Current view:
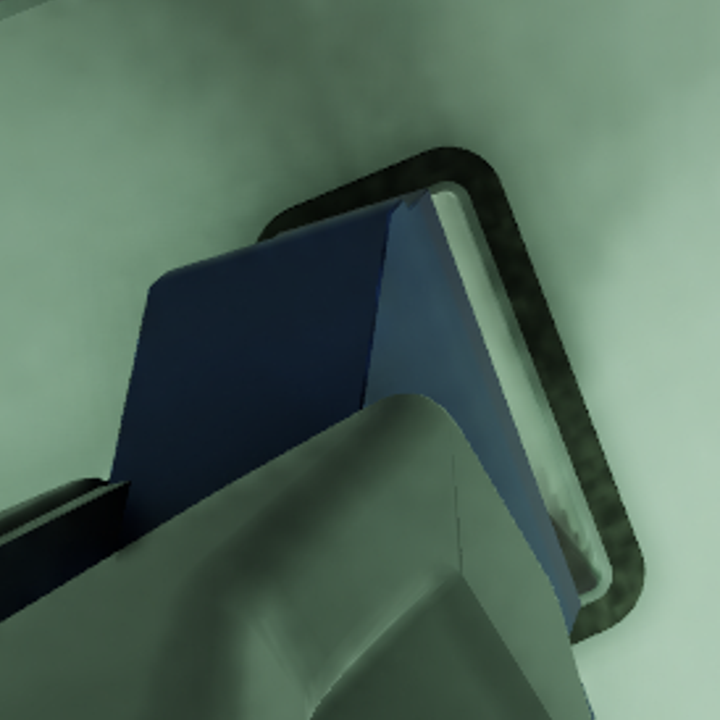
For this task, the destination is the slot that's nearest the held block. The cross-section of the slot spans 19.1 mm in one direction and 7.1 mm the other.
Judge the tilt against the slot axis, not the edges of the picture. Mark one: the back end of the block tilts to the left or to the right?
left
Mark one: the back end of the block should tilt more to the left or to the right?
right
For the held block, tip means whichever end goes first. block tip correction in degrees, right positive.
-24
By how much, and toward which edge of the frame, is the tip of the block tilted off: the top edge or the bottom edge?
2° toward the top edge
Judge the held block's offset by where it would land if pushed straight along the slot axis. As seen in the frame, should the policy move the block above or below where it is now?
Below
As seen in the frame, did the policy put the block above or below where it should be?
Above
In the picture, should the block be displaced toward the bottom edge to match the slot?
Yes
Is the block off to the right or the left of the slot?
It's off to the left.
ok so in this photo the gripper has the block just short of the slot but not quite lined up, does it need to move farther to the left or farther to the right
farther to the right
